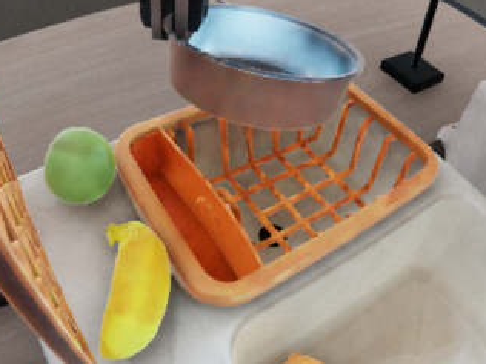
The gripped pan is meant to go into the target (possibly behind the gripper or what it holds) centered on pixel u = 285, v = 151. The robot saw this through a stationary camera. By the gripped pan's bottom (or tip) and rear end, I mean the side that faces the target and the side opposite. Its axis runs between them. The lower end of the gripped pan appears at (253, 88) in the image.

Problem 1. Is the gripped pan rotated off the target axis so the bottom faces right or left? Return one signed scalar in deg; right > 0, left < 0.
-6.9
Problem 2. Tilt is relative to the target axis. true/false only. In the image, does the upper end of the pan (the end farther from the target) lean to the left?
false
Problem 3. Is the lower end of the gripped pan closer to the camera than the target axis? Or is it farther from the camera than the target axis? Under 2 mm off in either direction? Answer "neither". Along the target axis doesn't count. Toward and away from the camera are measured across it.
Farther
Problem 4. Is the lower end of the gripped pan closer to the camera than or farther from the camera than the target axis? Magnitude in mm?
Farther, 13.3 mm
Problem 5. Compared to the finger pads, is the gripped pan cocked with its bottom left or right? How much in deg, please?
Left, 6.9°
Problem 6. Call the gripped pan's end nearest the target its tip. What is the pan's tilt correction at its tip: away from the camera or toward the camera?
The tip needs 12.4° away from the camera.
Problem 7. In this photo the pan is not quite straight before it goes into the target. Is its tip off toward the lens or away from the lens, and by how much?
Toward the lens, 12.4°
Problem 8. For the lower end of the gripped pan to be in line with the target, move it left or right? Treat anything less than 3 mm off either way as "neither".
Right
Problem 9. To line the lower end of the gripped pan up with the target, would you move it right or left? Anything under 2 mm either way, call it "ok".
Right
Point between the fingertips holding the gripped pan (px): (174, 21)
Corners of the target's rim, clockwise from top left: (121, 138), (324, 68), (439, 163), (217, 291)
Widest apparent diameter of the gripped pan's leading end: 169 px
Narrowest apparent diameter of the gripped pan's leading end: 70 px
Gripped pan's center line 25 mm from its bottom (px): (263, 42)
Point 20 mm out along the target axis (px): (290, 123)
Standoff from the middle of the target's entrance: 29.2 mm
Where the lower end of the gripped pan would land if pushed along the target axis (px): (249, 130)
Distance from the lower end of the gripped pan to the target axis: 24.4 mm
